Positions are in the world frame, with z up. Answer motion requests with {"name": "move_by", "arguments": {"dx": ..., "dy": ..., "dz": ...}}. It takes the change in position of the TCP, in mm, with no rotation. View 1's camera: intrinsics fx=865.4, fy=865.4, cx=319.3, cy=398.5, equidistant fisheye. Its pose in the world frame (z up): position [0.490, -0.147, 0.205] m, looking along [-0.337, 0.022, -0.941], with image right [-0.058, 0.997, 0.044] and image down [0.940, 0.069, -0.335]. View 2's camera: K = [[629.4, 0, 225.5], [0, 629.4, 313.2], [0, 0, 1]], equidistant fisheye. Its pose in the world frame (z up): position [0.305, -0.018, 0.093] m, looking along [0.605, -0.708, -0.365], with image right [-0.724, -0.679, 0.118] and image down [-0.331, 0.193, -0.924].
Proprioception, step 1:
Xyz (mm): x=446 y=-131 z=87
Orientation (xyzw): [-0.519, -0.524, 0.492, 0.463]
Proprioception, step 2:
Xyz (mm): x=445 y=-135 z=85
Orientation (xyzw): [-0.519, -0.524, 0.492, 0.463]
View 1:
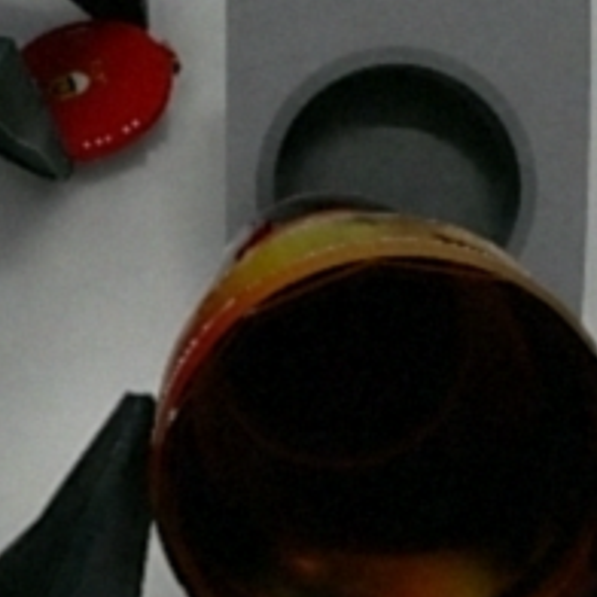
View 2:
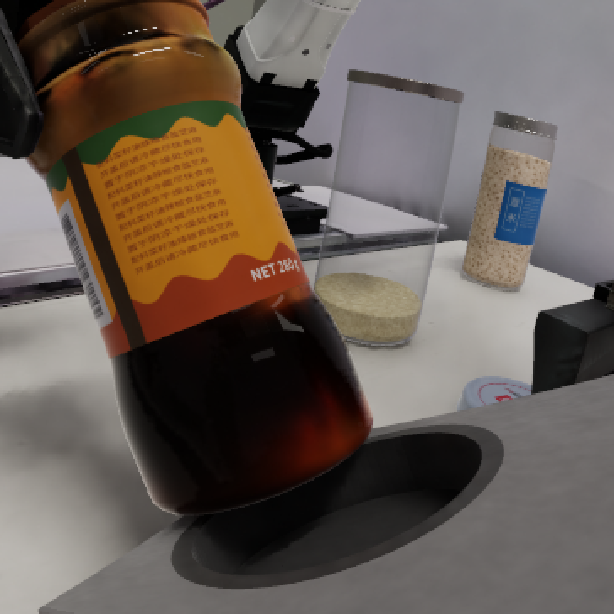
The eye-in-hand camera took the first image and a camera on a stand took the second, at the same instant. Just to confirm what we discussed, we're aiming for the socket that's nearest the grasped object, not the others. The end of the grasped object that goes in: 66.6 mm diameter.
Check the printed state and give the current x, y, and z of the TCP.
x=445 y=-135 z=85
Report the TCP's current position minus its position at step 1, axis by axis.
x=-1 y=-4 z=-2
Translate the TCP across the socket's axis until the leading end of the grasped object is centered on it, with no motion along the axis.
{"name": "move_by", "arguments": {"dx": -30, "dy": 17, "dz": 19}}
